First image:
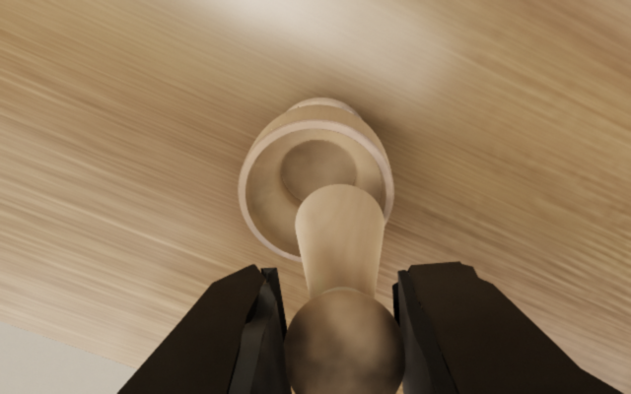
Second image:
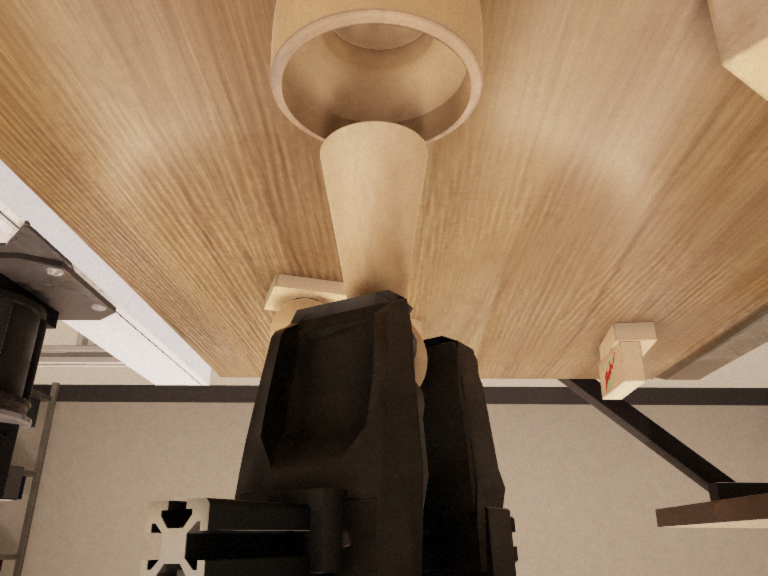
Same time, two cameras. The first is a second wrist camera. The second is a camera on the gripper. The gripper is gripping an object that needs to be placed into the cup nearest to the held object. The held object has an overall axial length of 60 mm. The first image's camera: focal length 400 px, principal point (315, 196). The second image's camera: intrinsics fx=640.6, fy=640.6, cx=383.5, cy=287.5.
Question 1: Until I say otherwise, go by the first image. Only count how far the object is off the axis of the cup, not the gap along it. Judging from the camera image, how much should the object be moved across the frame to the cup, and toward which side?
7.2 mm toward the left

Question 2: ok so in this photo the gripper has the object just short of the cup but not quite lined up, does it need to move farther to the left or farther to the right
farther to the left

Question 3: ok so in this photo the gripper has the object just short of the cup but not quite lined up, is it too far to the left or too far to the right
too far to the right

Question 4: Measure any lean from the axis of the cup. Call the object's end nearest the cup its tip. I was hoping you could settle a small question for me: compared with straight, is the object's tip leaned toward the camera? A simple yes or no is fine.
No

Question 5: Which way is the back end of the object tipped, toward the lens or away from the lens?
Toward the lens

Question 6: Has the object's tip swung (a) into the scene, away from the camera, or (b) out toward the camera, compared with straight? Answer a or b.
a

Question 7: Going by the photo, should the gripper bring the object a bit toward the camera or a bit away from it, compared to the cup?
A bit toward the camera, 3.8 mm.
